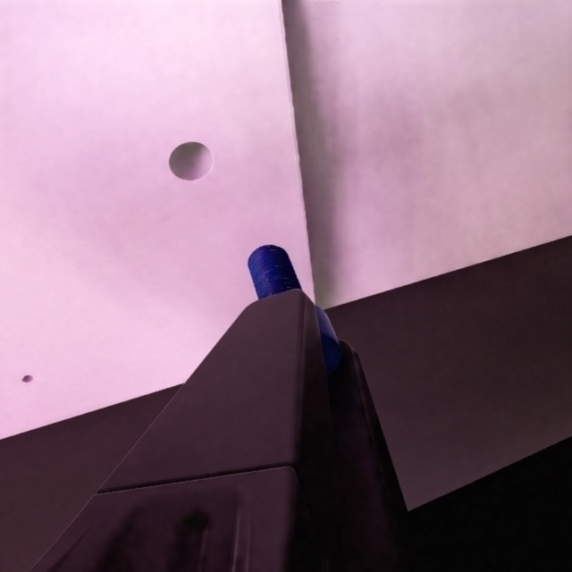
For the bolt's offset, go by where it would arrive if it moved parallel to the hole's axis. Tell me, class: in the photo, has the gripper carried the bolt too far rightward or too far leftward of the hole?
It has carried it too far rightward.

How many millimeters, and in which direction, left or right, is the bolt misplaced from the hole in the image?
8.1 mm, right

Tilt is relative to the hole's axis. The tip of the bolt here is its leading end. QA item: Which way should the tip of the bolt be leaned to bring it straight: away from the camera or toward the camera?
The tip should be leaned 7° toward the camera.

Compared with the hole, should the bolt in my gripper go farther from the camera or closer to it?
It should go closer to the camera.

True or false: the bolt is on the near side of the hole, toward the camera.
False

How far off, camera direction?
12.9 mm too far from the camera.
